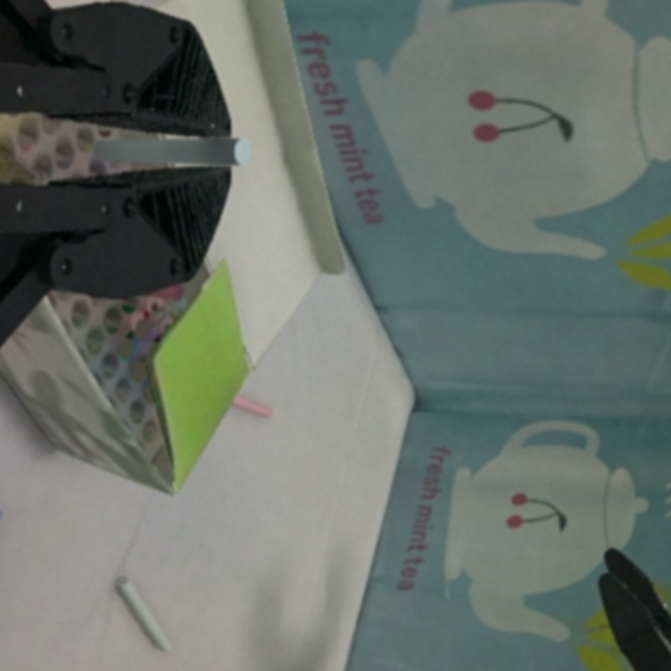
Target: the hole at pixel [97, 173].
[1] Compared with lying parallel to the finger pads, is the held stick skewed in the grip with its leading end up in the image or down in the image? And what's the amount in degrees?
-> 0 degrees

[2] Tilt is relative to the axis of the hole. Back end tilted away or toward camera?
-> toward

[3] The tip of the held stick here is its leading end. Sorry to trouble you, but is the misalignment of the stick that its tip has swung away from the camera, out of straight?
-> Yes

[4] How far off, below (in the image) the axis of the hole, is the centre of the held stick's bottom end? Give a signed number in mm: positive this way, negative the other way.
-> -8.7

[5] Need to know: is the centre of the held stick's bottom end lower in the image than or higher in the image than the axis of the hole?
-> Higher
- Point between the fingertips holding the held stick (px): (218, 151)
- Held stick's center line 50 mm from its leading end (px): (194, 151)
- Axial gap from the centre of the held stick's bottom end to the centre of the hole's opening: 2.4 mm
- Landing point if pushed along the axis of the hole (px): (96, 150)
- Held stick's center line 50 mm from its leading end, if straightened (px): (202, 151)
